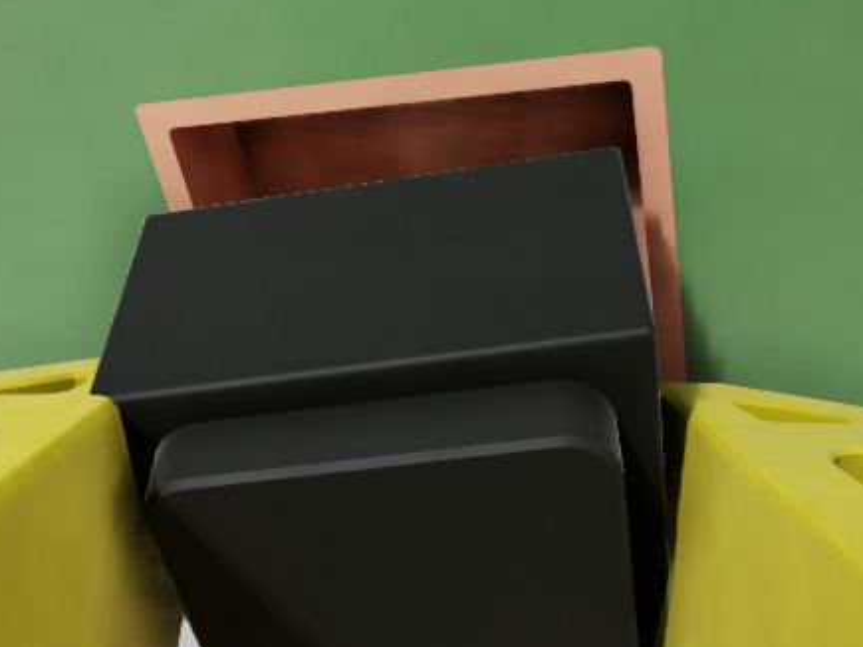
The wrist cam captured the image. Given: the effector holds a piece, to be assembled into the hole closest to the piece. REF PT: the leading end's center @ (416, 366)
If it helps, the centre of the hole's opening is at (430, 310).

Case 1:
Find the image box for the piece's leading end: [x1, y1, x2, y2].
[142, 144, 644, 534]
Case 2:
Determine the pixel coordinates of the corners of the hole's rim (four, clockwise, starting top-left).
(166, 128), (631, 79), (668, 474), (284, 479)
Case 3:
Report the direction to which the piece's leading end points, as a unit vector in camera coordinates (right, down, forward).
[0.03, -0.68, 0.73]
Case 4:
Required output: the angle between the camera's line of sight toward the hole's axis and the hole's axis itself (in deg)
35°
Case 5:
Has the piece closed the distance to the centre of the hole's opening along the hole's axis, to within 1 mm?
No
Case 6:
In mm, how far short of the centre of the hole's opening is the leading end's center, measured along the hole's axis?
7.4 mm
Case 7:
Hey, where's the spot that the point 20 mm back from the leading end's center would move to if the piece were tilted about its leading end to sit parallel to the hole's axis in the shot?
(348, 555)
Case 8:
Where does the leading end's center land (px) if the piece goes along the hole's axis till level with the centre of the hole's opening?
(436, 311)
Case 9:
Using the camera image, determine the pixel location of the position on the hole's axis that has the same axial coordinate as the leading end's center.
(410, 365)
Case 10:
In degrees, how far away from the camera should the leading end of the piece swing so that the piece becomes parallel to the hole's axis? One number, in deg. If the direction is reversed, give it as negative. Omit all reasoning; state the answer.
0
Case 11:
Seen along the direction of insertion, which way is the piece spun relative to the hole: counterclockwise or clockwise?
It's spun clockwise.
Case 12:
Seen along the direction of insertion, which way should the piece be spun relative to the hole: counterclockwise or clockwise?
It should be spun counterclockwise.
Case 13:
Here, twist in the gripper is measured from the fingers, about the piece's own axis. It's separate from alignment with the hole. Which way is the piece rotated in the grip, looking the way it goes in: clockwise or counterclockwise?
counterclockwise
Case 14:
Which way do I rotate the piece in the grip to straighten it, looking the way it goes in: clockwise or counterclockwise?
clockwise
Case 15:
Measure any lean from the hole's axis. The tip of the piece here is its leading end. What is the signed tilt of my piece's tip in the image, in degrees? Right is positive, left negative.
-11°
